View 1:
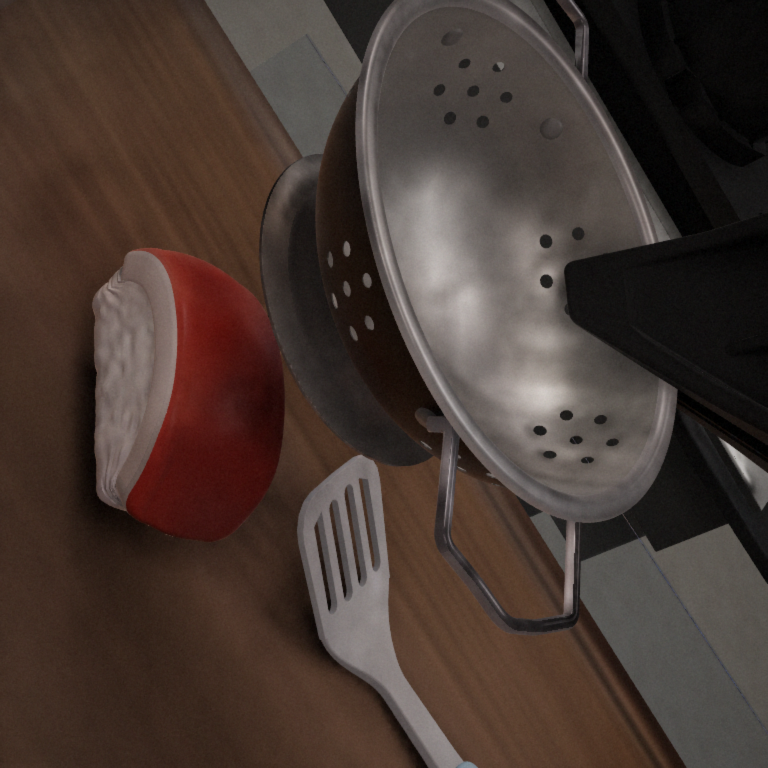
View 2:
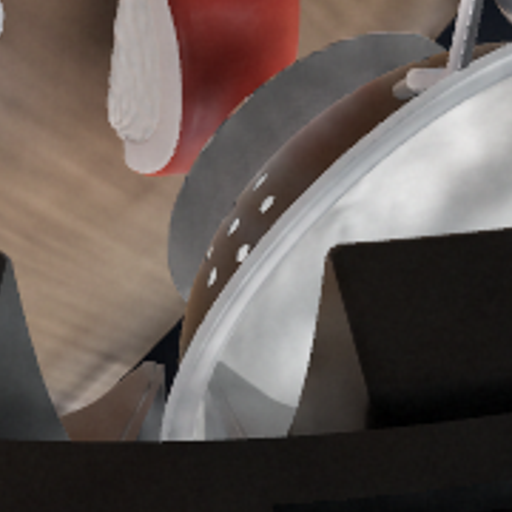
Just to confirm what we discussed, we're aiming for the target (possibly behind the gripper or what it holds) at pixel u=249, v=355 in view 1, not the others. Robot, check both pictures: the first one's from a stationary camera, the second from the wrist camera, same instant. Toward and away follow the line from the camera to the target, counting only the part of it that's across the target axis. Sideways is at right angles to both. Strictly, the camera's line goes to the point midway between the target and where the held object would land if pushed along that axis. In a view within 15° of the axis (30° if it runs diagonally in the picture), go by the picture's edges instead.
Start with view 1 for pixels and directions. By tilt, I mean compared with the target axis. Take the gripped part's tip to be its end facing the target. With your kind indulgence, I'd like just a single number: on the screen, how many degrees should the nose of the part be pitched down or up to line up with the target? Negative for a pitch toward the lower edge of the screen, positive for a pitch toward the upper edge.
-7°

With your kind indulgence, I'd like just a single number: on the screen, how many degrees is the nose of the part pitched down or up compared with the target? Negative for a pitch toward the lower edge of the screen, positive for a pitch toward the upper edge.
+7°

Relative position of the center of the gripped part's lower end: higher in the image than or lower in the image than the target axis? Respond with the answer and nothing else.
lower

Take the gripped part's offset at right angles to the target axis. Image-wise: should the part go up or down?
Up

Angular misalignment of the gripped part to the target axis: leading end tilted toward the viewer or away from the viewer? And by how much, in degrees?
toward, 1°
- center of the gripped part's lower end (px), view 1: [365, 309]
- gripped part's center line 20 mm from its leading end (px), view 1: [452, 277]
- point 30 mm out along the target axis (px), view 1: [361, 294]
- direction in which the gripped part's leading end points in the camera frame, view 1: [-0.79, 0.26, 0.55]
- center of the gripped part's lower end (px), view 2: [328, 187]
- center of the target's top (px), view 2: [237, 101]
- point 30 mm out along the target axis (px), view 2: [337, 197]
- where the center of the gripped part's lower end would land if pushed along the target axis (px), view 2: [231, 94]
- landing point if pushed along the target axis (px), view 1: [256, 367]

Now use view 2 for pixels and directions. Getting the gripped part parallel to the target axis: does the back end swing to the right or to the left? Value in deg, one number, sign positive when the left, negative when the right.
-1
